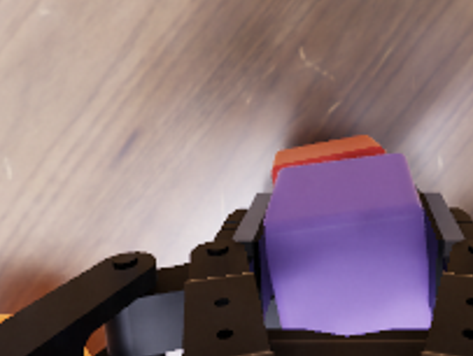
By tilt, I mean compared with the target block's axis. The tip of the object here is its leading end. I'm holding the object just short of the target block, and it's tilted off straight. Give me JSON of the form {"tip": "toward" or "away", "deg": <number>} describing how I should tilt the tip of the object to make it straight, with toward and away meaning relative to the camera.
{"tip": "away", "deg": 10}
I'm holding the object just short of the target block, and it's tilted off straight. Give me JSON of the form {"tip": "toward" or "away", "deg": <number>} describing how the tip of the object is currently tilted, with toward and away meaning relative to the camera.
{"tip": "toward", "deg": 10}
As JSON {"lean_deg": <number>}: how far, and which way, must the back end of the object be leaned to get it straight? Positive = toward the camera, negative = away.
{"lean_deg": 10}
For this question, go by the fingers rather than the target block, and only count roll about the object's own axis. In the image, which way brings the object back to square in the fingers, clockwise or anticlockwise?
clockwise
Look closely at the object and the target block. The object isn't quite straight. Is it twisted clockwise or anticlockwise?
clockwise
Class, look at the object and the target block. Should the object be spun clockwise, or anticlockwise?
anticlockwise
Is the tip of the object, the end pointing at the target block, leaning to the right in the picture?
Yes
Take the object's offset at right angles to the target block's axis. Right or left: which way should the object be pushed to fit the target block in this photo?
It should be pushed to the left.
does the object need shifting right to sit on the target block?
no
